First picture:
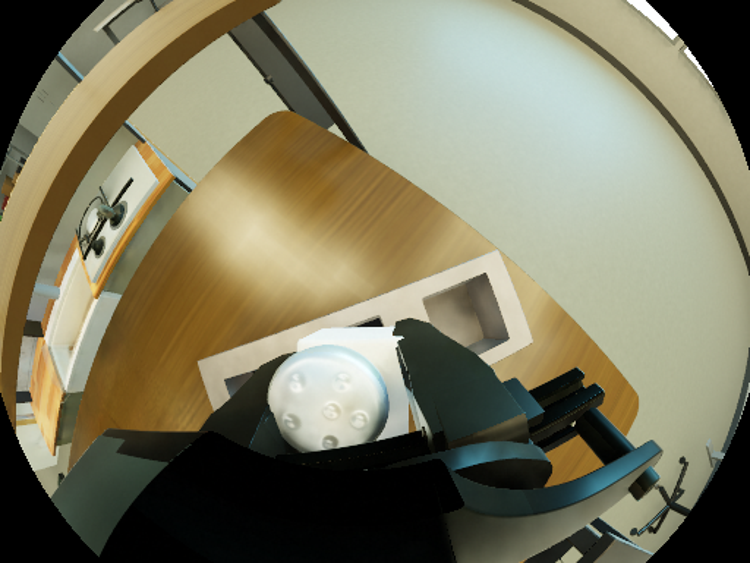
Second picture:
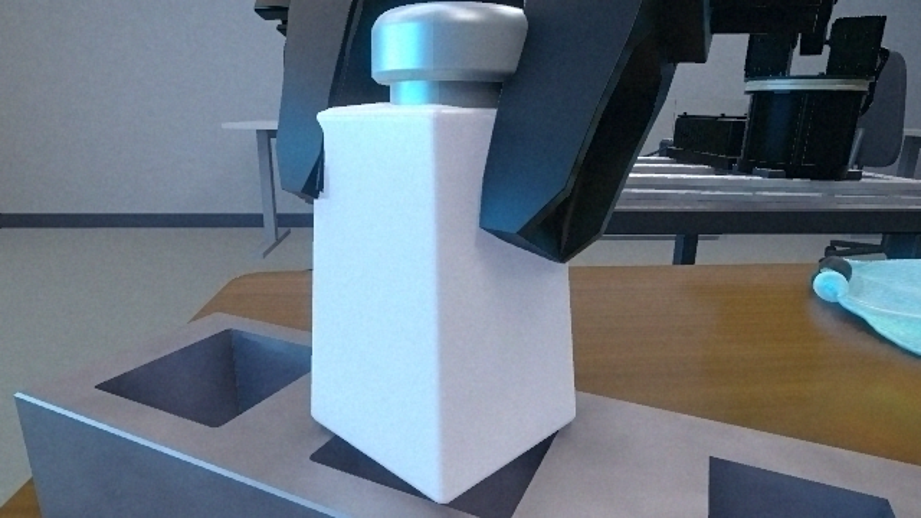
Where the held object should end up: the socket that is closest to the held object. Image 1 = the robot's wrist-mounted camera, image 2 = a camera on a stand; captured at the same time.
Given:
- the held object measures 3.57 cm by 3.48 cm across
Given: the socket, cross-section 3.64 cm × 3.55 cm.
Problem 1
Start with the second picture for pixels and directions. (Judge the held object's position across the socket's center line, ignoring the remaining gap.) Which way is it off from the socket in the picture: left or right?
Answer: Left
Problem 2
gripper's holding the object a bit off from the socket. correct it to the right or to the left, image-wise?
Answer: to the right
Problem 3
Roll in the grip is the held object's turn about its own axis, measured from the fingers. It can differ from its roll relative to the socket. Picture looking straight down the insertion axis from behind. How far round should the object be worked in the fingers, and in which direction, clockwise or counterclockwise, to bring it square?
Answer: 13° counterclockwise
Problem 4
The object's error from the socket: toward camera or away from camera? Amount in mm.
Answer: Away from camera, 1.9 mm.
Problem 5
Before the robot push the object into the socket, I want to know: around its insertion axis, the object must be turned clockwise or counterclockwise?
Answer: Counterclockwise
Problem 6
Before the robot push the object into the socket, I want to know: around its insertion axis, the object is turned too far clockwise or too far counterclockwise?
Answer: Too far clockwise
